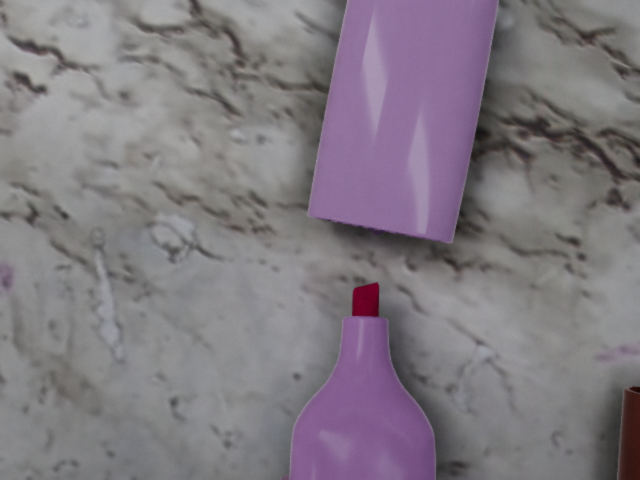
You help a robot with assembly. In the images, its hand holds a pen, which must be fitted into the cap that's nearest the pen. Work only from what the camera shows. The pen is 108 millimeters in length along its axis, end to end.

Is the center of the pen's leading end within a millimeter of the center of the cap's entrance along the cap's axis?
no

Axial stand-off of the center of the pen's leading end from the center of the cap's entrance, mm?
9 mm

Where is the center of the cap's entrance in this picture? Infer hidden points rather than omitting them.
(379, 229)

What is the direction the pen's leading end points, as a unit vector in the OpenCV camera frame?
[0.03, -0.98, 0.20]

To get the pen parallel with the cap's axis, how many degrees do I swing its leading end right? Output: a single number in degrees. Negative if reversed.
+10

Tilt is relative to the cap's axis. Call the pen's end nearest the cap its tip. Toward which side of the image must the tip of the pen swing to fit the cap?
Right

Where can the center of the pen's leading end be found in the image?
(366, 281)

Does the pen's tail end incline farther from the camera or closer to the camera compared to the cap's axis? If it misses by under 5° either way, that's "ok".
closer

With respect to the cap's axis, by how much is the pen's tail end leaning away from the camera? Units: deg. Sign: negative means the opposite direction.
-12

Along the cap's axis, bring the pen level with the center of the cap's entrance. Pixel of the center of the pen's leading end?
(376, 229)
